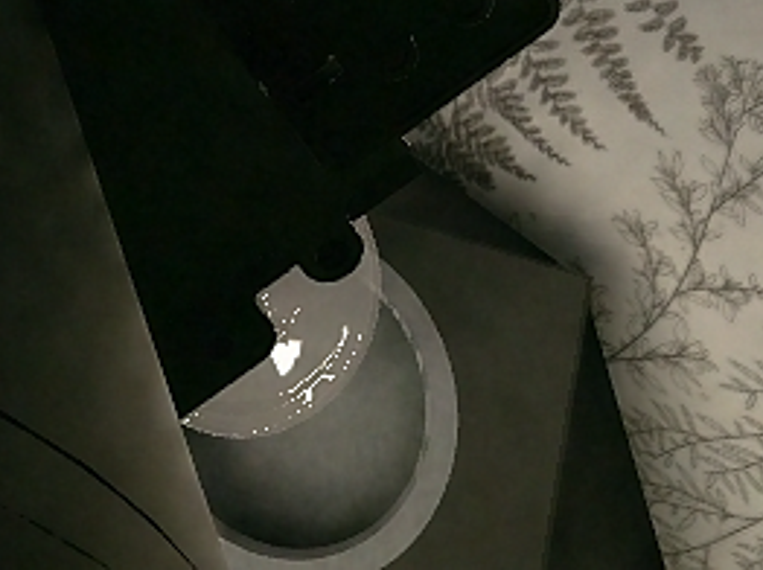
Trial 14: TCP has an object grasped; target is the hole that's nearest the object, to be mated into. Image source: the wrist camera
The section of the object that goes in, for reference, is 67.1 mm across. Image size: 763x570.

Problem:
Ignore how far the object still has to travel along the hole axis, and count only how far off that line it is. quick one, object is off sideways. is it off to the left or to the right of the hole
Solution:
to the left
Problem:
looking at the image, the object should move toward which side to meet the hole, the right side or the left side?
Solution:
the right side
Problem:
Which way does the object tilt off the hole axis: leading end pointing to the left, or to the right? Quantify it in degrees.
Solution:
Hard to tell from this view: somewhere between 5° left and 37° right. I'd look again from closer, or from another side.
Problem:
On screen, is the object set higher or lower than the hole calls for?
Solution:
higher
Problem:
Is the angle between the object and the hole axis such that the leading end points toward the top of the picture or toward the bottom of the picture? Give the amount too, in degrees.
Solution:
Unclear from this view: probably between 12° up and 30° down. A closer look or another angle would help.
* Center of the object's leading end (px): (240, 281)
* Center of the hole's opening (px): (282, 394)
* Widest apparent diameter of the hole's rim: 319 px
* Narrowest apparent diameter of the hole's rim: 283 px
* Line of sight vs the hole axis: 3°
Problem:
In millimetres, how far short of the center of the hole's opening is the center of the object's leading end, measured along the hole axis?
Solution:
Hard to tell from nearly end-on: roughly 0 to 30 mm. A look from the side would settle it.
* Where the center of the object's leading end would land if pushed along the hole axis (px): (246, 287)
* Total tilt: 17°
